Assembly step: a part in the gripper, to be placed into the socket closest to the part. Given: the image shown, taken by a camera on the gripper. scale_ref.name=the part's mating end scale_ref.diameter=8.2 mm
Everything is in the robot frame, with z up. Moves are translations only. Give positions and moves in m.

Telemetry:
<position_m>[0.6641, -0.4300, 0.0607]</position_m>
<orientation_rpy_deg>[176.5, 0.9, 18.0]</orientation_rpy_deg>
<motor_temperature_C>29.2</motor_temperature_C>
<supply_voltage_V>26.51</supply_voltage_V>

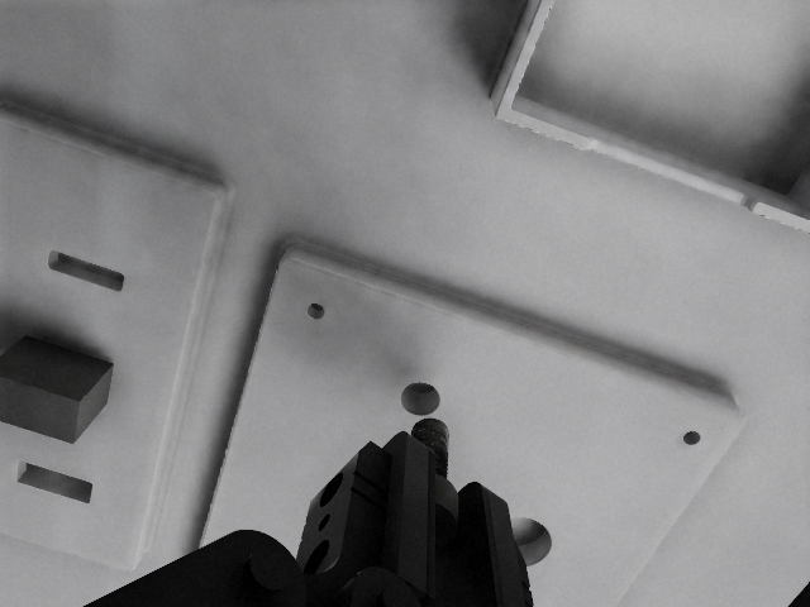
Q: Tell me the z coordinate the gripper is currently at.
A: 0.0607
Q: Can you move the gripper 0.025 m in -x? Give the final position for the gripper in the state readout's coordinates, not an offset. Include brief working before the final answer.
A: Now at [0.6641, -0.4300, 0.0607]
Move by [-0.0250, 0.0000, 0.0000]
x: 0.6641 - 0.0250 = 0.6391
y: -0.4300 + 0.0000 = -0.4300
z: 0.0607 + 0.0000 = 0.0607
Final answer: [0.6391, -0.4300, 0.0607]
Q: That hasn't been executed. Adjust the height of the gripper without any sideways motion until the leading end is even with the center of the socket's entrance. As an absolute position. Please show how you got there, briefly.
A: Now at [0.6641, -0.4300, 0.0607]
Move by [0.0000, 0.0000, -0.0102]
x: 0.6641 + 0.0000 = 0.6641
y: -0.4300 + 0.0000 = -0.4300
z: 0.0607 - 0.0102 = 0.0505
Final answer: [0.6641, -0.4300, 0.0505]
